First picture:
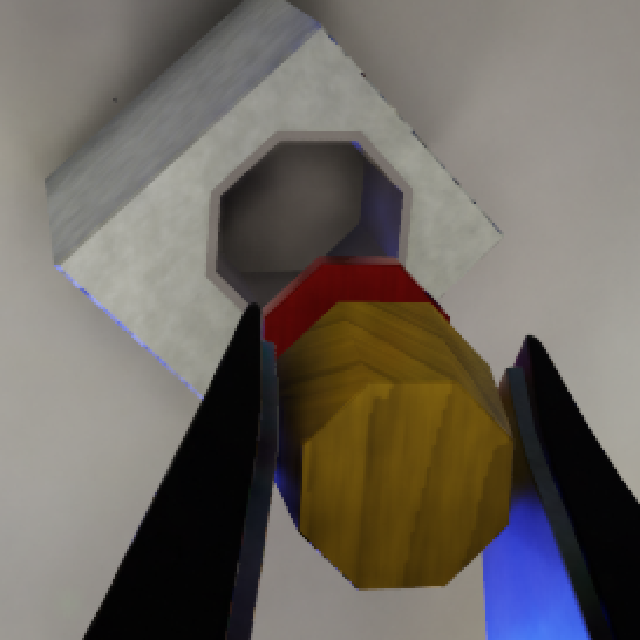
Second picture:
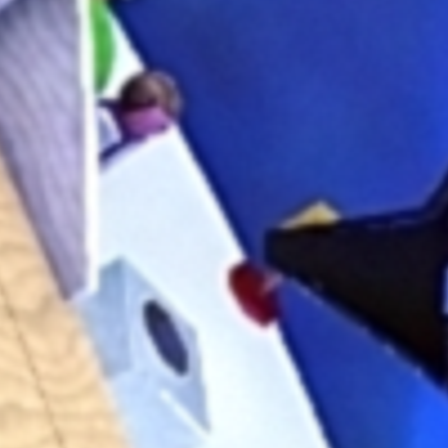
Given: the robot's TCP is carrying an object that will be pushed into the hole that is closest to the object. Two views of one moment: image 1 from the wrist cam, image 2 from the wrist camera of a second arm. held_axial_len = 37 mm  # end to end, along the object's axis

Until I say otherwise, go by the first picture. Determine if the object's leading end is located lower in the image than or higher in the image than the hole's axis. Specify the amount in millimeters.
1.7 mm lower

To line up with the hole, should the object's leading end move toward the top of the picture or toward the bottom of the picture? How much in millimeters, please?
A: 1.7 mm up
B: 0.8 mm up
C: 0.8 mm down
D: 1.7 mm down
A

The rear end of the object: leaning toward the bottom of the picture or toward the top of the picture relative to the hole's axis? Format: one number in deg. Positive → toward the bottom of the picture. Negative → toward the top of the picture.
-7.4

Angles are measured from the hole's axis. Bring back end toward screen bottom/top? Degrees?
Toward screen bottom, 7.4°

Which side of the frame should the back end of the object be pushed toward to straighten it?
Right
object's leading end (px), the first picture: (352, 345)
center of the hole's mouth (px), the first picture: (311, 231)
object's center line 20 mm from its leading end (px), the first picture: (377, 410)
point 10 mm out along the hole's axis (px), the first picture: (329, 256)
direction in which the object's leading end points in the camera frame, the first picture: [-0.16, -0.09, 0.98]
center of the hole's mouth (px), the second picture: (166, 337)
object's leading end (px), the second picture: (250, 297)
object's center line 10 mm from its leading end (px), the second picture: (272, 280)
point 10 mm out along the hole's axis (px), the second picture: (191, 323)
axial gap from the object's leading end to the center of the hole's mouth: 33.3 mm
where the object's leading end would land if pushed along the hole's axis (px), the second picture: (166, 344)
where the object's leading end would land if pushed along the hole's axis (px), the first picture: (286, 246)
